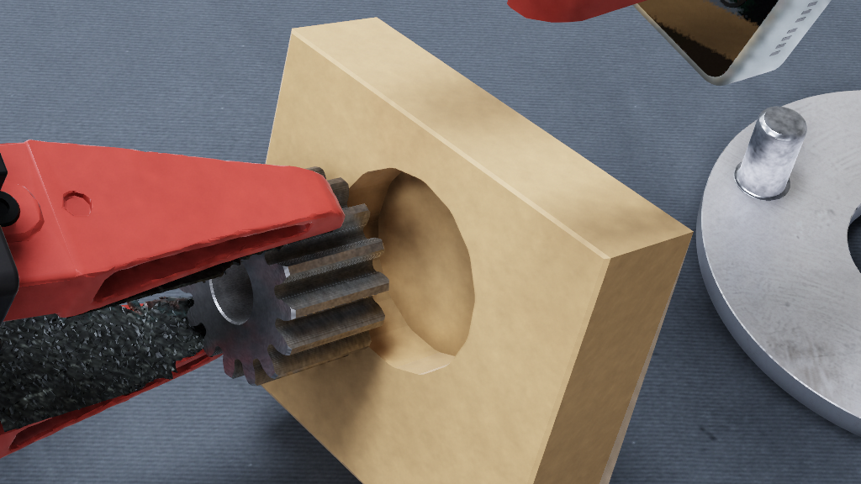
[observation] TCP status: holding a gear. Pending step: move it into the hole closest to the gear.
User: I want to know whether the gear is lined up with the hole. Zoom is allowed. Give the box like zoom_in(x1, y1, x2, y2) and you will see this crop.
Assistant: zoom_in(180, 80, 570, 470)
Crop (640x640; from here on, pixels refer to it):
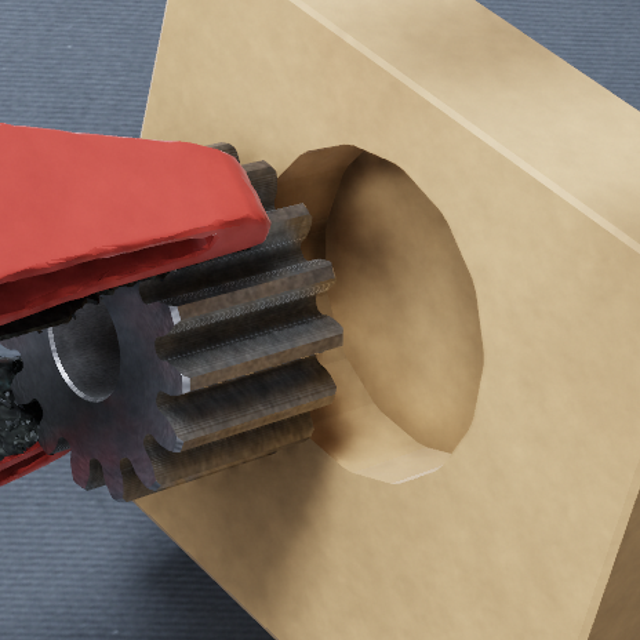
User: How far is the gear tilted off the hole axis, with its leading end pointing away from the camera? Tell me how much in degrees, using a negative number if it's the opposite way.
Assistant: -1
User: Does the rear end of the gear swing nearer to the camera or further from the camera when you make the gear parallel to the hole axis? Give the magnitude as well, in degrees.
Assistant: 1 deg nearer
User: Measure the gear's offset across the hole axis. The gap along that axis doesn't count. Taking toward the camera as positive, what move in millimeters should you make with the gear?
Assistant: 19.7 mm
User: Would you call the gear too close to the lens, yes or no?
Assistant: No
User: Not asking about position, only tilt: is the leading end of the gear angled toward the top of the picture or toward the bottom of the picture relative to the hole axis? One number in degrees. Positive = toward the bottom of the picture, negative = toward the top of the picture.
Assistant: 0
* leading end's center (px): (242, 298)
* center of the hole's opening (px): (360, 315)
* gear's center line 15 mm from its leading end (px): (150, 322)
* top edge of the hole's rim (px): (314, 148)
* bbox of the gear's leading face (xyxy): [148, 142, 346, 450]
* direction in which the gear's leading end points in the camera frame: [0.74, -0.20, 0.64]
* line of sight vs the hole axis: 50 deg
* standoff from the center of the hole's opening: 0.0024 m
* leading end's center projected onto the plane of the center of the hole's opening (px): (256, 294)
